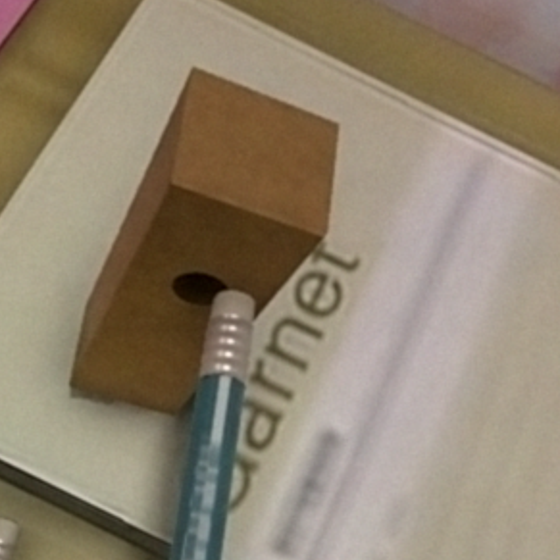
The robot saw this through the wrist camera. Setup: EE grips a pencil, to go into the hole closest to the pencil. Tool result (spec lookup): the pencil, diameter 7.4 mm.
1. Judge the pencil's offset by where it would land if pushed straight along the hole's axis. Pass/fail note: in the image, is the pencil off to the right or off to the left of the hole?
Off to the right

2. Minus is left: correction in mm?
-5.6 mm
